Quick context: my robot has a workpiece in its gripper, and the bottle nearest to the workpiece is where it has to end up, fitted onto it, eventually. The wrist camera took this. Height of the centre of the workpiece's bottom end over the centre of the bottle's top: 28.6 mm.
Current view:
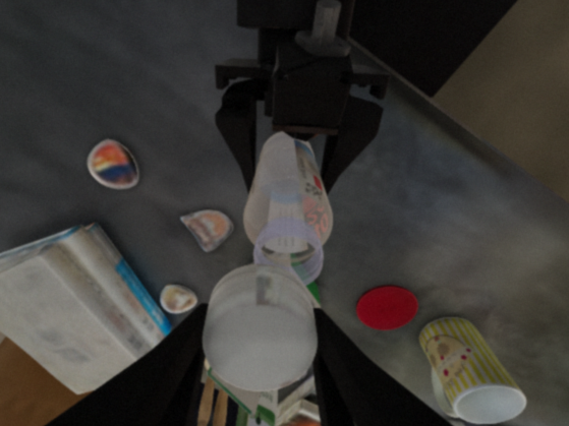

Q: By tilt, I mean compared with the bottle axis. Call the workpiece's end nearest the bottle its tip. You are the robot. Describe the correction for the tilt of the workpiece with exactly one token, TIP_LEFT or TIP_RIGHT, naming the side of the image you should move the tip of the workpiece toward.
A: TIP_RIGHT
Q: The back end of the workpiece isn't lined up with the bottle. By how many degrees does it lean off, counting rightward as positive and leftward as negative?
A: +4°
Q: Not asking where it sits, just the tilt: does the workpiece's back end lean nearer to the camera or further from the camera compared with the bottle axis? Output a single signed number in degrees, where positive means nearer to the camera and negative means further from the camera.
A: 10
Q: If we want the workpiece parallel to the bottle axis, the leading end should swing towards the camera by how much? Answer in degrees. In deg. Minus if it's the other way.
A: 10
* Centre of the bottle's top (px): (288, 263)
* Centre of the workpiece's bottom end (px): (260, 308)
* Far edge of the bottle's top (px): (286, 289)
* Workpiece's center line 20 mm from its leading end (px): (259, 347)
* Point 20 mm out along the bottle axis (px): (288, 293)
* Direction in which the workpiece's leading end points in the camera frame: [0.01, -0.23, 0.97]
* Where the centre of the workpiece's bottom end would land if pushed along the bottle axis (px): (265, 262)
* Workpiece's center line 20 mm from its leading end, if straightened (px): (255, 355)
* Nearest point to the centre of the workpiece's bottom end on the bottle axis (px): (288, 310)
